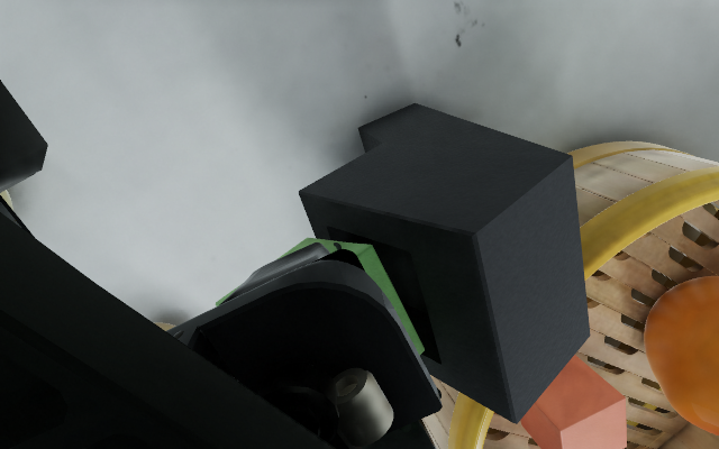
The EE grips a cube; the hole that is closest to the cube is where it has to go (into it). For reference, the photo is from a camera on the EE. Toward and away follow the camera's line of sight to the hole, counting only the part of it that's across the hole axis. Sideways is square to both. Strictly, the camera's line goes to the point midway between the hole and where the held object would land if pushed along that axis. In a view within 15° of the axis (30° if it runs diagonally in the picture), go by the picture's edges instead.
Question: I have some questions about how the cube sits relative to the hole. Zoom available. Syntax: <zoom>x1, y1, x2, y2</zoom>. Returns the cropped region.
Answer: <zoom>230, 159, 520, 449</zoom>
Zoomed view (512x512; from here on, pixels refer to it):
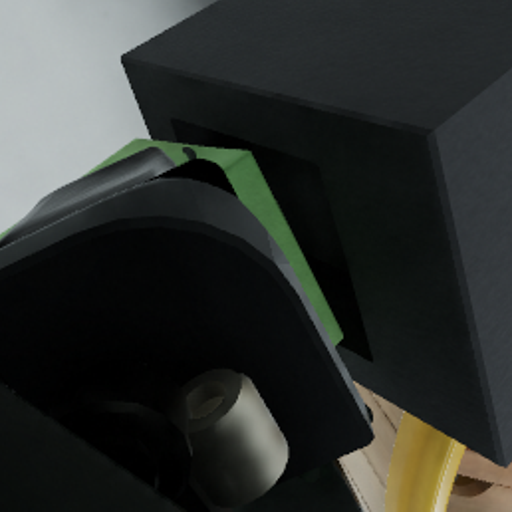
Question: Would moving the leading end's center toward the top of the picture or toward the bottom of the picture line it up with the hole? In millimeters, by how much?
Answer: down, 3.6 mm
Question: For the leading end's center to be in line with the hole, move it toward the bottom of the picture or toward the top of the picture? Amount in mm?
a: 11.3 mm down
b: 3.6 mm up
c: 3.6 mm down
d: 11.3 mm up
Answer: c
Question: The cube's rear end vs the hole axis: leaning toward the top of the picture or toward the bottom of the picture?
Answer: down
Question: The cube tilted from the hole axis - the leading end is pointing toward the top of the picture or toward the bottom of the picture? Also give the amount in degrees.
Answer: up, 4 degrees
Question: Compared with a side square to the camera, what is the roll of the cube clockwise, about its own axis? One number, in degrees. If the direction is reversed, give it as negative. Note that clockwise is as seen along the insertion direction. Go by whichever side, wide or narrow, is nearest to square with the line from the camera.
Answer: 29
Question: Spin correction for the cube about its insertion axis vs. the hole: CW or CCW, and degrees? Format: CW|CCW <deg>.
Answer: CW 10
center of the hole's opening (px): (267, 235)
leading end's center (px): (236, 230)
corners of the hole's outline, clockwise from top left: (166, 115), (317, 163), (376, 365), (230, 286)
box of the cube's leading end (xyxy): [136, 135, 350, 337]
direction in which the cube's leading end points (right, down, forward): [0.70, -0.54, 0.46]
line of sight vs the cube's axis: 67 degrees
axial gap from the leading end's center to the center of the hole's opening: 3.8 mm
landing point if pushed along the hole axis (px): (253, 217)
